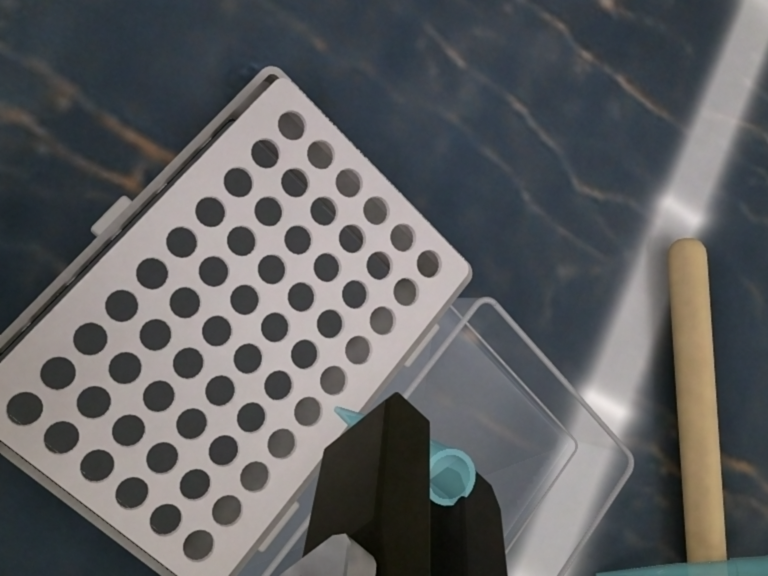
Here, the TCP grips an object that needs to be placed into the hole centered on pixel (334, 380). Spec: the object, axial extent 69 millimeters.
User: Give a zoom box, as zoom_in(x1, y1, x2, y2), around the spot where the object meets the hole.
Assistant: zoom_in(260, 350, 400, 490)
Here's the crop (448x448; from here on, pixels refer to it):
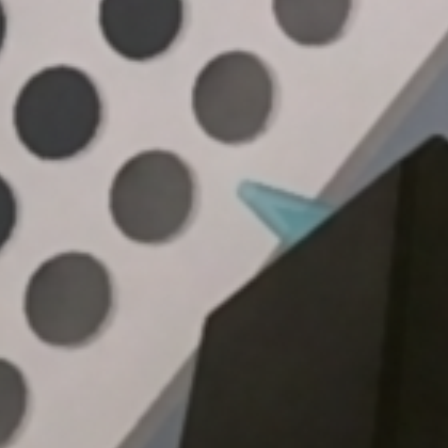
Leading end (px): [246, 190]
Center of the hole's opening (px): [237, 97]
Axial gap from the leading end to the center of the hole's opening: 14 mm
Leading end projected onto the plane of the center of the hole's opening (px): [186, 171]
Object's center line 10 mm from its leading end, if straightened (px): [292, 204]
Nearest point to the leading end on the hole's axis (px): [299, 111]

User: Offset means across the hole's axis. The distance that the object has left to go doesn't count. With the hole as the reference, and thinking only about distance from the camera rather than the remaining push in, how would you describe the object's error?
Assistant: Closer to the camera than the target

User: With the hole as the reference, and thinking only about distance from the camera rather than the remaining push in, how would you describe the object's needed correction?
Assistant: Further from the camera

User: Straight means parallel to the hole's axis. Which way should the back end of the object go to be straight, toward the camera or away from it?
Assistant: Away from the camera, by 3°.

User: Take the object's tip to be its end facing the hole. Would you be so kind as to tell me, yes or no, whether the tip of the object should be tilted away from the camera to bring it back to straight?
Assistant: No

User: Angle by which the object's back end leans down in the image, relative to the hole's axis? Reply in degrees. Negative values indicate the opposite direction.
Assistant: 4

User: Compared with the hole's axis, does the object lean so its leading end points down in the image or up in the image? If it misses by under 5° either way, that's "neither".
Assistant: neither
